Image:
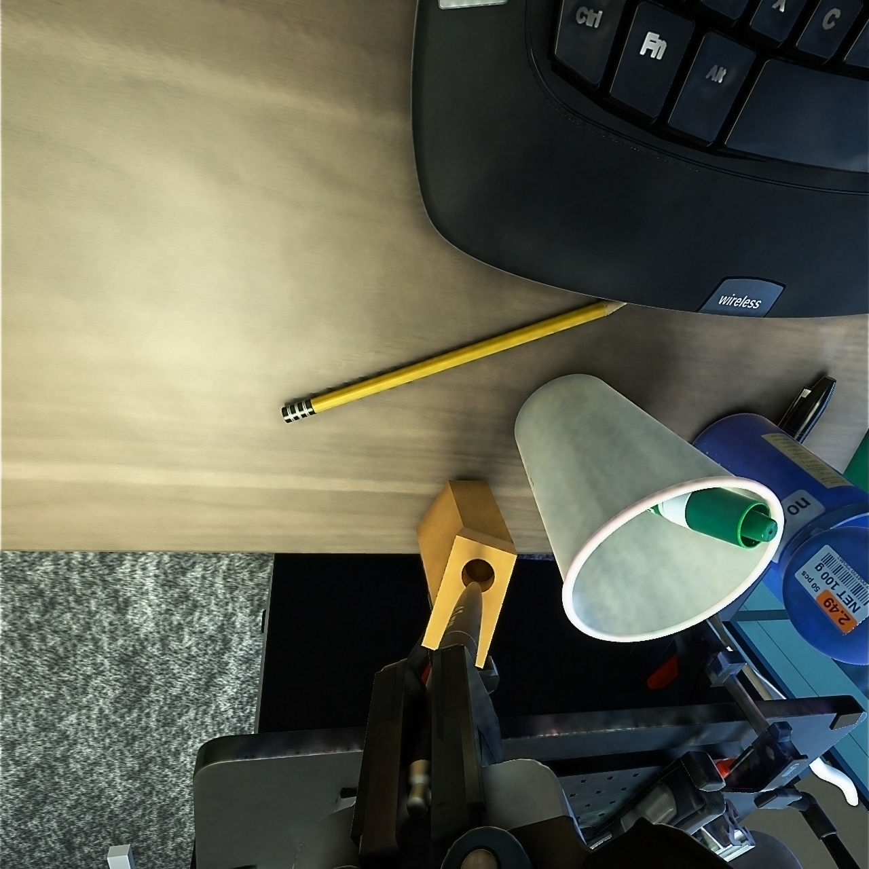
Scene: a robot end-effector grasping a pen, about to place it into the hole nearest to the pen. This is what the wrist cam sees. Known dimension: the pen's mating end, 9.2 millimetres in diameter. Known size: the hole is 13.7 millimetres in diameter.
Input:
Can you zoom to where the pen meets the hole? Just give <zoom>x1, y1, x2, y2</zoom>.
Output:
<zoom>420, 530, 520, 630</zoom>
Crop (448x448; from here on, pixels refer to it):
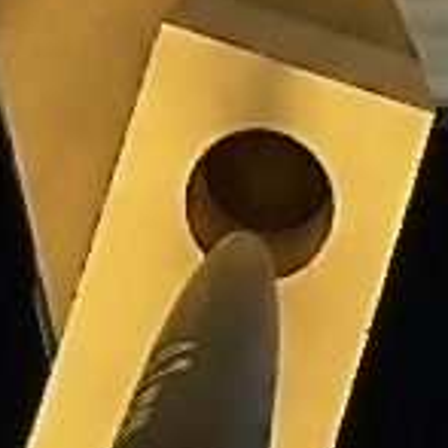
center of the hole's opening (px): (259, 204)
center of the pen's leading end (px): (242, 259)
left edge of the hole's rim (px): (184, 203)
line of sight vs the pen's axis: 14.0 degrees
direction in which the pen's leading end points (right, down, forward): [0.14, 0.05, 0.99]
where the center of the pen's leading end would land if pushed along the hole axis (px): (243, 257)
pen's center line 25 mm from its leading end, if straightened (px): (228, 317)
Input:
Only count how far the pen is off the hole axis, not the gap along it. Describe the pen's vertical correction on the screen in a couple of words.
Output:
Move it up
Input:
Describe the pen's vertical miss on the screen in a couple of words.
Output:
Too far down
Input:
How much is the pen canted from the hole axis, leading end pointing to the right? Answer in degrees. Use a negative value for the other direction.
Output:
1.0
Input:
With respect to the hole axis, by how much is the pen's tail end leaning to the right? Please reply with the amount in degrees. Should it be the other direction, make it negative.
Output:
-1.0
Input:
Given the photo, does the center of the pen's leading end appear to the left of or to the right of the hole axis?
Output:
left
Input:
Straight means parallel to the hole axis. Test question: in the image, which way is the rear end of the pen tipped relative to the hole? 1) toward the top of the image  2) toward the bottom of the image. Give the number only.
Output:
2
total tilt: 3.4 degrees
